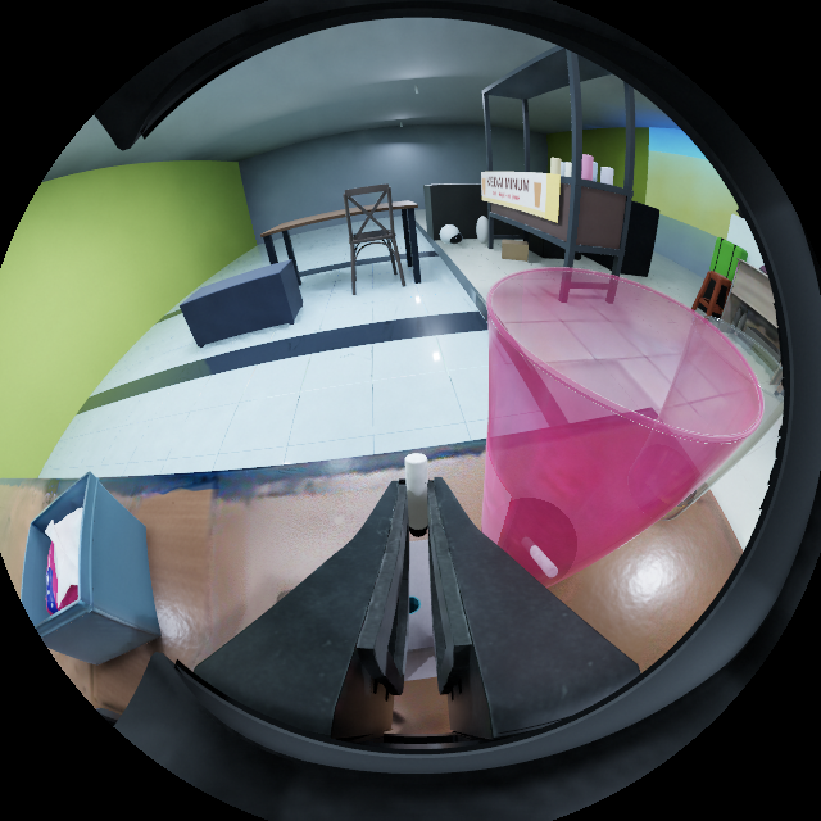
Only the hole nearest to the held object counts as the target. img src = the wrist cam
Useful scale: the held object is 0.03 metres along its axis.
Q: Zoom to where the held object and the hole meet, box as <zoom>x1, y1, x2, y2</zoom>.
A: <zoom>280, 420, 530, 670</zoom>
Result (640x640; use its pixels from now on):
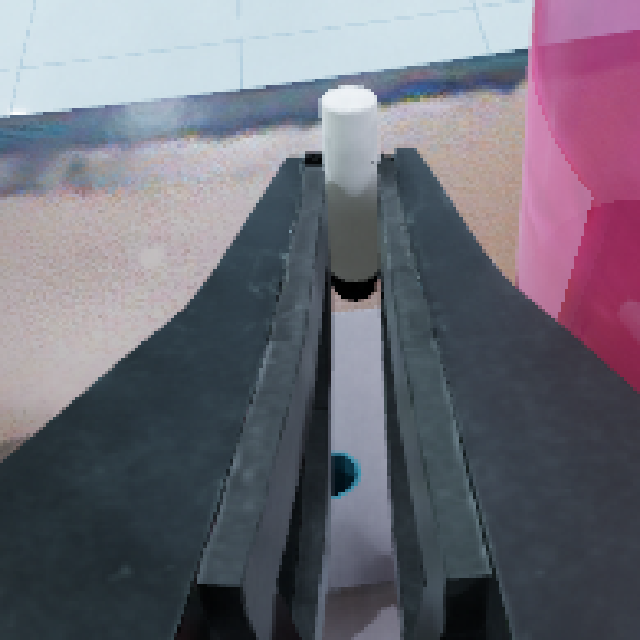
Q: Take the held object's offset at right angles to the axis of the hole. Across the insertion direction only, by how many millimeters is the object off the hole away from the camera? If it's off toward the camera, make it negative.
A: +6.1 mm
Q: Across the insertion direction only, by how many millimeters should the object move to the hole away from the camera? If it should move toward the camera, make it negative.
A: -6.1 mm
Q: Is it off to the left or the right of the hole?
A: right
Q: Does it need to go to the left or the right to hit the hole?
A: left
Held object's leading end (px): [354, 296]
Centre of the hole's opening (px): [330, 474]
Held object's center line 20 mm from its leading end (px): [350, 172]
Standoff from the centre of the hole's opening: 32.2 mm
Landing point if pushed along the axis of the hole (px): [358, 444]
